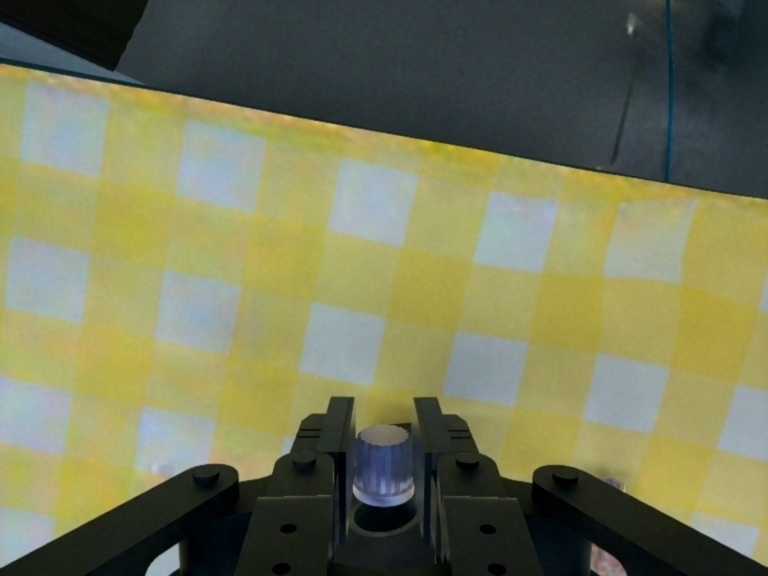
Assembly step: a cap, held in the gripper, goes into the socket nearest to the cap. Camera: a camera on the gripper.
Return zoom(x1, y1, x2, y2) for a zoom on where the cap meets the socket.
zoom(300, 406, 470, 576)
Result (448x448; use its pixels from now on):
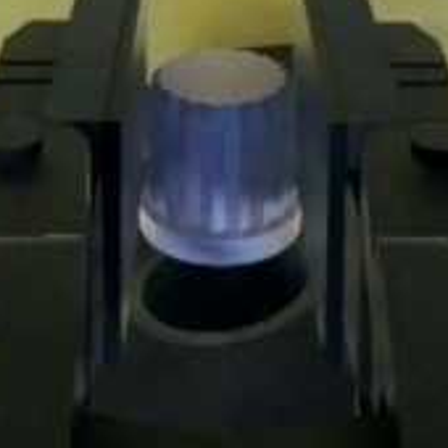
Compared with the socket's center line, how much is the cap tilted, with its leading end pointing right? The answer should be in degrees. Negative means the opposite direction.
-9
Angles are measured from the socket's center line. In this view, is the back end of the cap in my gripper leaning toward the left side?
No
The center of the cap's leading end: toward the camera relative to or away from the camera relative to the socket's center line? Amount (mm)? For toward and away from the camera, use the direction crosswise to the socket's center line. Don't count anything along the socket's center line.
0 mm
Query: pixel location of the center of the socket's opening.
(225, 280)
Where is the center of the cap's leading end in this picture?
(220, 219)
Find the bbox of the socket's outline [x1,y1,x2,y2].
[142, 233, 309, 332]
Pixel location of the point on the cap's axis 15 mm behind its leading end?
(221, 87)
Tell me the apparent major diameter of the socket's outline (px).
169 px
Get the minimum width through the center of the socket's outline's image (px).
96 px
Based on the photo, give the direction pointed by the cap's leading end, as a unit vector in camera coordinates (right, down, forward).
[-0.01, 0.98, 0.18]
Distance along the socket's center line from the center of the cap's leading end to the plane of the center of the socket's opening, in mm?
7 mm
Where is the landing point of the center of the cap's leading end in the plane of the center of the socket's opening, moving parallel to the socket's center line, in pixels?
(229, 276)
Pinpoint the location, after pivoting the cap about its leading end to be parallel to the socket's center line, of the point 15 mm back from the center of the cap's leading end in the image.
(199, 88)
